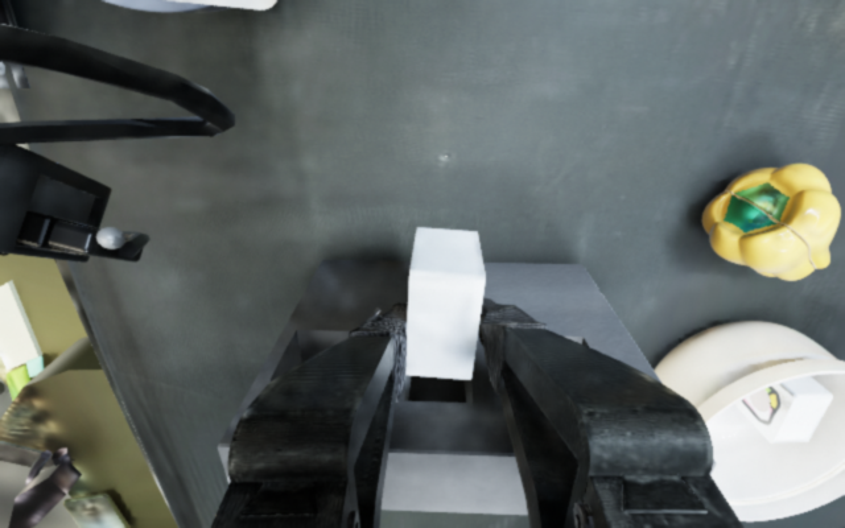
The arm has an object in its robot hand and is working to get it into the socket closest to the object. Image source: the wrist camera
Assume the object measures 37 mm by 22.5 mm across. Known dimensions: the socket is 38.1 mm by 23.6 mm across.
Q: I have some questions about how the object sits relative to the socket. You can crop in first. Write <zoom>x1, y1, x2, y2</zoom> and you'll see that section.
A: <zoom>290, 210, 520, 440</zoom>
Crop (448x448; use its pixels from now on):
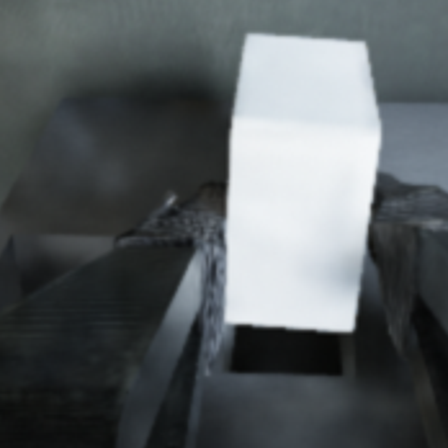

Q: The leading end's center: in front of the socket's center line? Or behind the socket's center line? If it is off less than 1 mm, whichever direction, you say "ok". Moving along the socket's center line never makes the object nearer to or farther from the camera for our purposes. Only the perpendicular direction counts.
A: ok

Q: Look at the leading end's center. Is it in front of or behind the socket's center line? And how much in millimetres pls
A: 0.0 mm
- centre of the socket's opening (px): (288, 300)

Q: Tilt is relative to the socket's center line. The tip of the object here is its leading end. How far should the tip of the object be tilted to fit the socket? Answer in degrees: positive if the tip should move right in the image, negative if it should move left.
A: +3.0°

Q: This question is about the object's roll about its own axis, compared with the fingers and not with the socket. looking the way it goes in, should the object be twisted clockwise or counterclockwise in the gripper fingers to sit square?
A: counterclockwise

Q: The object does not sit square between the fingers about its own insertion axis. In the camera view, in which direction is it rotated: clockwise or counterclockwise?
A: Clockwise
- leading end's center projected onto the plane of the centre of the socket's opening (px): (287, 300)
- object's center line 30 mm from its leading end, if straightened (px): (292, 122)
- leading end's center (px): (288, 264)
